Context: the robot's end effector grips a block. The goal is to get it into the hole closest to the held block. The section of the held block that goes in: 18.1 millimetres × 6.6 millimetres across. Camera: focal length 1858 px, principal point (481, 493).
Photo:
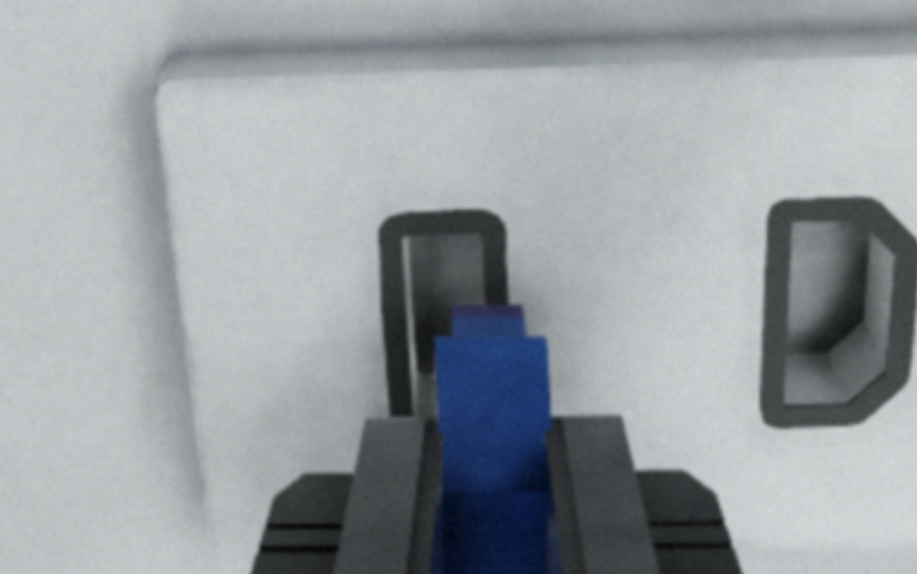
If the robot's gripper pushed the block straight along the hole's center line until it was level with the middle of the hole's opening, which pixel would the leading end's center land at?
(486, 366)
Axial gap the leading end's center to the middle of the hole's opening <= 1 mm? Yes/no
no
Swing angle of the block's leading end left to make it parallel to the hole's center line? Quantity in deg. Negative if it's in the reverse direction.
-0.8
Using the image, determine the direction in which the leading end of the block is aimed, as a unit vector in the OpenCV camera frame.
[-0.02, -0.50, 0.87]
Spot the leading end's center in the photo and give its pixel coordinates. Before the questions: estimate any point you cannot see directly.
(487, 392)
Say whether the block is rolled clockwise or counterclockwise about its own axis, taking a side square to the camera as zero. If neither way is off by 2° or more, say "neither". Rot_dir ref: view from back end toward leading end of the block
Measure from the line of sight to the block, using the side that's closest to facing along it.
clockwise
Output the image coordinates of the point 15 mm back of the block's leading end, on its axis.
(491, 471)
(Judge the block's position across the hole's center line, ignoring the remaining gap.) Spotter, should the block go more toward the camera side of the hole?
Yes
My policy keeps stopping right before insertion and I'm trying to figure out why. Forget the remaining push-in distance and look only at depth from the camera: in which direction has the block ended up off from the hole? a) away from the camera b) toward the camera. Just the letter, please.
a
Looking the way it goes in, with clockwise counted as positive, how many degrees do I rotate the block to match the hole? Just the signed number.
-2.1
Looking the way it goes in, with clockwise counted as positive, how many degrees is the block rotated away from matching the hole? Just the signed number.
+2.1
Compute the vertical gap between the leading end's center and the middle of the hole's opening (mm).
5.5 mm
